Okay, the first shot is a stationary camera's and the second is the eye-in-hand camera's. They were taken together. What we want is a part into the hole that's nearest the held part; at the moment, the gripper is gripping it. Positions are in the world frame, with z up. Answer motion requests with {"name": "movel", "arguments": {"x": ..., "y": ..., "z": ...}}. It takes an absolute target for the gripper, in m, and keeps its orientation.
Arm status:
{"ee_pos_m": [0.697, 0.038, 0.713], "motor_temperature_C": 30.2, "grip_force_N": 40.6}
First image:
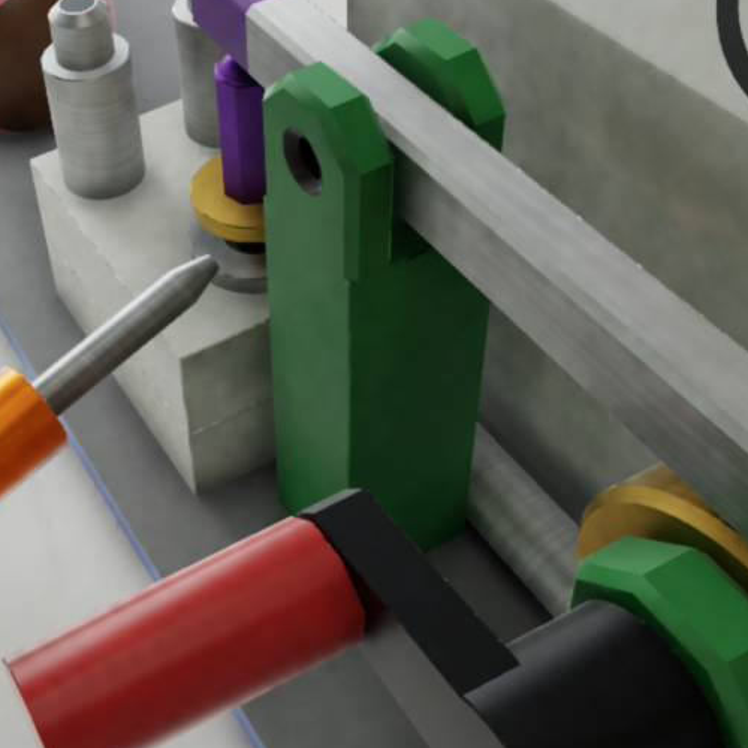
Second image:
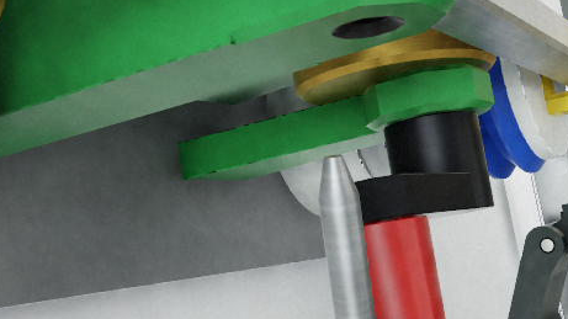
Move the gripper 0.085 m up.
{"name": "movel", "arguments": {"x": 0.697, "y": 0.038, "z": 0.798}}
